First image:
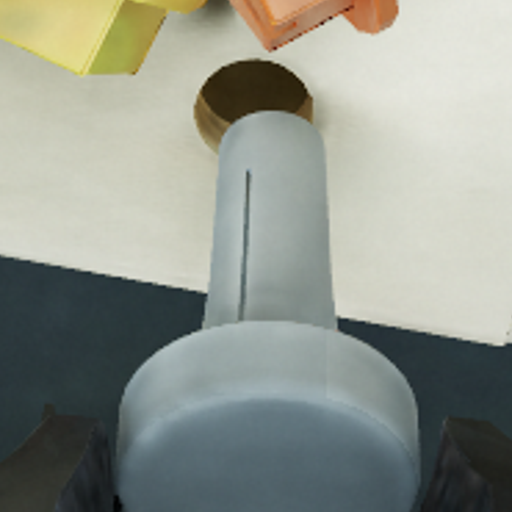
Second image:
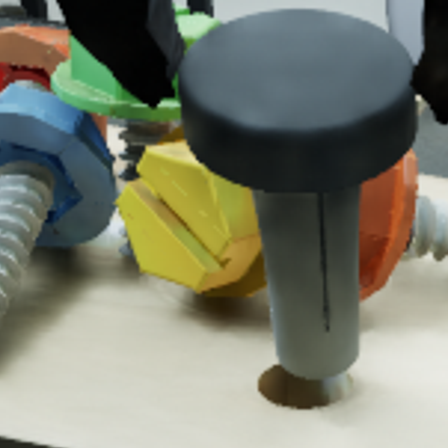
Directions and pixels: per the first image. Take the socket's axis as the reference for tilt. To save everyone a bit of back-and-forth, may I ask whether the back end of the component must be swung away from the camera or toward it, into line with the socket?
Toward
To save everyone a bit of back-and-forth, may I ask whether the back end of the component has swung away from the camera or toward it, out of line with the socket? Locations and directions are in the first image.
Away
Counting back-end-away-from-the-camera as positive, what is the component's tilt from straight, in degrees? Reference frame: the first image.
14 degrees
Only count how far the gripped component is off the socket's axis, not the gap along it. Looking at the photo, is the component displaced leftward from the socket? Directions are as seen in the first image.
No
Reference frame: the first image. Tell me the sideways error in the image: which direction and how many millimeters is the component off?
Right, 2.5 mm
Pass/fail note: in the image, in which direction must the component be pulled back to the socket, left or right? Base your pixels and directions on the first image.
Left
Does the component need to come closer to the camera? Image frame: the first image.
Yes.
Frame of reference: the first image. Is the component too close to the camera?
No.
